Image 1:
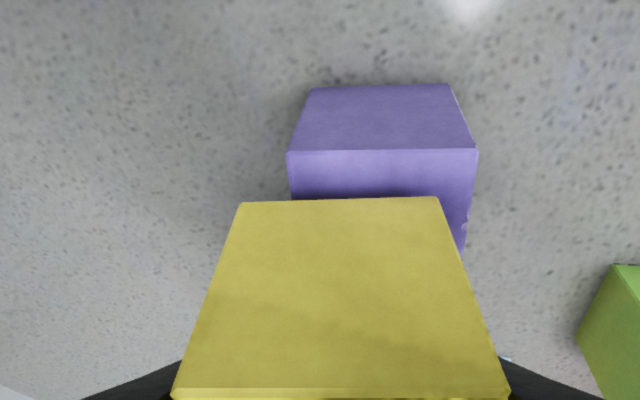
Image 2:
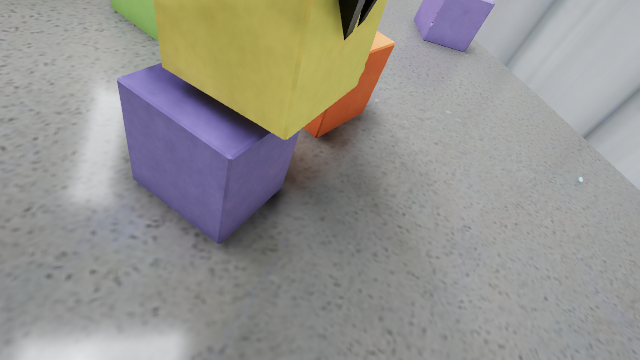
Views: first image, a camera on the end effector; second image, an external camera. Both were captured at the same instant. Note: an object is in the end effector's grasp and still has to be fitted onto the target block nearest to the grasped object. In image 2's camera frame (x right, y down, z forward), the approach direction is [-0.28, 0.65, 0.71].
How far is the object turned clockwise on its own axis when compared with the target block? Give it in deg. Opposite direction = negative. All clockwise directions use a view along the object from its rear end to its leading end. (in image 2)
1
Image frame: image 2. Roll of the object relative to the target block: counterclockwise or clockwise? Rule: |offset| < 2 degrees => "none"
none
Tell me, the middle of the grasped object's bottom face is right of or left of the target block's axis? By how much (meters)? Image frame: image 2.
0.0174 m right
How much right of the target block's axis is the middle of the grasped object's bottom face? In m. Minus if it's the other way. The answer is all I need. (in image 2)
0.0174
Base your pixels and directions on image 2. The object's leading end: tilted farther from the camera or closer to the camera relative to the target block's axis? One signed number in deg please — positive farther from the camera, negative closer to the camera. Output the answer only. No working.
-2
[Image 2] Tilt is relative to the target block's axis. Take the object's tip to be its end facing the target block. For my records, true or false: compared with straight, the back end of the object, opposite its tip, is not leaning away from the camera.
False
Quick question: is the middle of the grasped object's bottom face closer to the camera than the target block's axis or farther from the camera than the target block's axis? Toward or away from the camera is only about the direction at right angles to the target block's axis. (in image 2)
Farther
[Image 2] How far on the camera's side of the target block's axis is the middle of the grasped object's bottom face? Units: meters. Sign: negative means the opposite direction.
-0.0035
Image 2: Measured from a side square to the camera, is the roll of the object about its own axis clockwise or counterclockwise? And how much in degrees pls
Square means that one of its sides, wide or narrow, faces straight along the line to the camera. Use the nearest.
35 degrees clockwise
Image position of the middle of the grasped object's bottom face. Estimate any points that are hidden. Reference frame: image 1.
(340, 269)
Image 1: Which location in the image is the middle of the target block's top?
(378, 220)
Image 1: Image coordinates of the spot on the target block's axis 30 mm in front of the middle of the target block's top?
(379, 290)
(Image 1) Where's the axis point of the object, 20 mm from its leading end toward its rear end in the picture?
(340, 318)
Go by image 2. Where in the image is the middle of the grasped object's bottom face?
(268, 77)
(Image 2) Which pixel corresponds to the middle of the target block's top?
(220, 91)
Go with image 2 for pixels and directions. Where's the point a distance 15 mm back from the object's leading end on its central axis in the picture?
(272, 40)
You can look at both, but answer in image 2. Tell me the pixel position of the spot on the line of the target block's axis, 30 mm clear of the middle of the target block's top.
(227, 16)
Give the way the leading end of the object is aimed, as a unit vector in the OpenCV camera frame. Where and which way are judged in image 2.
[-0.21, 0.68, 0.71]
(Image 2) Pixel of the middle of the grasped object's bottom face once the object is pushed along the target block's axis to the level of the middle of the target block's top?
(264, 95)
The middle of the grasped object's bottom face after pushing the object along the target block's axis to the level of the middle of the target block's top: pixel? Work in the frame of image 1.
(342, 250)
